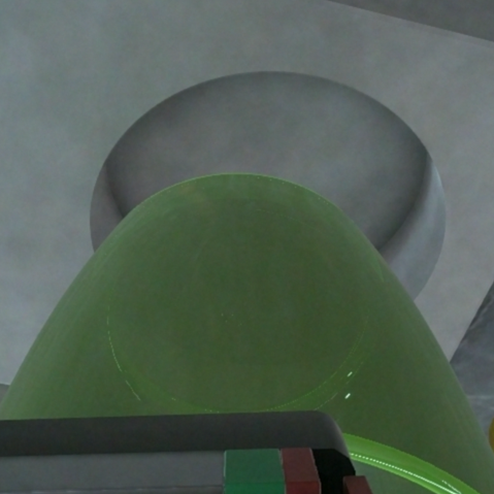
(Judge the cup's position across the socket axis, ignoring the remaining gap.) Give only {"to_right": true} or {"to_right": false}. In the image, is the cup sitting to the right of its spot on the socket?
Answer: {"to_right": false}
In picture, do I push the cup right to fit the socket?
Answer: Yes
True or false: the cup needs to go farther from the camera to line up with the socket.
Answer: False
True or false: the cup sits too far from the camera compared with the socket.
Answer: True
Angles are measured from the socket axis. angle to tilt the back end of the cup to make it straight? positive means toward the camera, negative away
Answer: -7°
